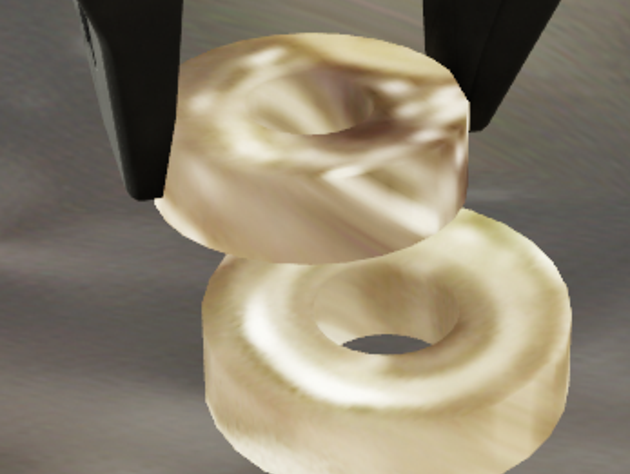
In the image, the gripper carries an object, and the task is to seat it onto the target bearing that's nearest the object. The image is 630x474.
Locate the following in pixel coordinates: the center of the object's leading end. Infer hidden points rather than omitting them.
(310, 186)

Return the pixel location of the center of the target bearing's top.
(386, 308)

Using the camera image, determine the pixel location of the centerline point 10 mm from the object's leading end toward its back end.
(309, 104)

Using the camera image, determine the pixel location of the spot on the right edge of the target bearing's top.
(571, 307)

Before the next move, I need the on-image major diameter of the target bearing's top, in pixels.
369

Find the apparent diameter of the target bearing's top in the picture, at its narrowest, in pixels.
229

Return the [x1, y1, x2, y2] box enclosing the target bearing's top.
[202, 197, 571, 427]

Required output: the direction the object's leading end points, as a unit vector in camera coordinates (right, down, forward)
[0.01, 0.87, 0.50]

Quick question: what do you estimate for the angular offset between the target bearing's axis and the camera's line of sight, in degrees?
51.6

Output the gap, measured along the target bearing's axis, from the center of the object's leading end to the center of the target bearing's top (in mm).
12

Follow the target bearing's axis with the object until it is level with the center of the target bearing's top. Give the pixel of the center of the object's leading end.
(311, 274)

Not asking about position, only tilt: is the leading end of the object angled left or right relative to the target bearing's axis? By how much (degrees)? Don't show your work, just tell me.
0.1 degrees left

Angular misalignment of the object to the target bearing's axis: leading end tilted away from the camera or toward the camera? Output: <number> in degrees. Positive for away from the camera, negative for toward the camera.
-7.9

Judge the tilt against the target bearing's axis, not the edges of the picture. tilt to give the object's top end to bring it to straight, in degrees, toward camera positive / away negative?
+7.9°

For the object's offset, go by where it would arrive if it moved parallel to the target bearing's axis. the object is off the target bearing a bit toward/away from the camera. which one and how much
away, 6 mm
